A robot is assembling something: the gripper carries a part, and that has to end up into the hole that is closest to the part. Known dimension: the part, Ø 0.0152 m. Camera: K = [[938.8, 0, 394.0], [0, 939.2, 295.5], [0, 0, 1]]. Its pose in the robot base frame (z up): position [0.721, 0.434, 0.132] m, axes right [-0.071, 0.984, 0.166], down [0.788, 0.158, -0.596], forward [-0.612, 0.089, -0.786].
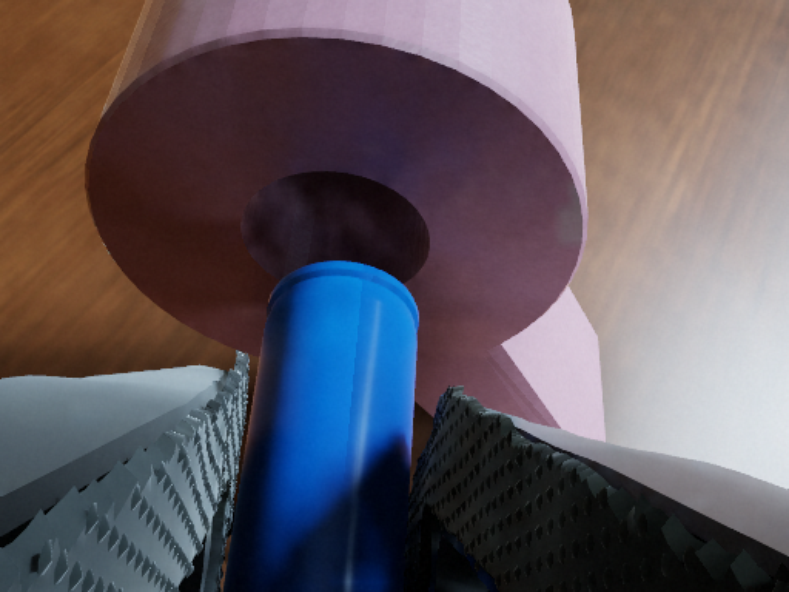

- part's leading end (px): (343, 313)
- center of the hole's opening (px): (335, 239)
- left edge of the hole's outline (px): (240, 226)
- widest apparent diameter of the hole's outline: 190 px
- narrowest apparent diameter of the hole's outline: 124 px
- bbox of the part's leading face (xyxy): [268, 259, 418, 360]
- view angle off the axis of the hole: 49°
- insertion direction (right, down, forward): [0.07, -0.79, 0.61]

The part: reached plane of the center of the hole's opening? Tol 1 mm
no
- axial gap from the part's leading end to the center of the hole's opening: 9 mm
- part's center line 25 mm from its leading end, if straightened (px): (312, 550)
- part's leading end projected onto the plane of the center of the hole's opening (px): (352, 246)

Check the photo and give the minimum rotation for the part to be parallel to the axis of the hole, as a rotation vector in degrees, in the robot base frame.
[0, 5, -1]

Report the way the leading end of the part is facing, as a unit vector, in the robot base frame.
[-1.00, -0.02, -0.08]

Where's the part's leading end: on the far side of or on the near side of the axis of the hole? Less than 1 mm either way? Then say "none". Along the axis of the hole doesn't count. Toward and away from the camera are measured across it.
none

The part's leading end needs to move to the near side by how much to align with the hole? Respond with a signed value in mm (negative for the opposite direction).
1

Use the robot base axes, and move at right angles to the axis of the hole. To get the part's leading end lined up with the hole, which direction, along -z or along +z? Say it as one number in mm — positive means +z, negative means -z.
1

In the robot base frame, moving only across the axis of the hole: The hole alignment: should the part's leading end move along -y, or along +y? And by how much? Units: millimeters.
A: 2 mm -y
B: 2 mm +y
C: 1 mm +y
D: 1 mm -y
A

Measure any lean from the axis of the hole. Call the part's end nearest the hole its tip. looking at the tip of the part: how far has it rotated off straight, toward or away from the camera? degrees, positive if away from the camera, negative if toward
+5°

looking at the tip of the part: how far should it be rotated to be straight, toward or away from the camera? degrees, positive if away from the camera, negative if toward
-5°

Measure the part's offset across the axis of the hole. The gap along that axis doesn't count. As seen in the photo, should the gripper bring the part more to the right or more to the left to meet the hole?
It should bring it more to the left.
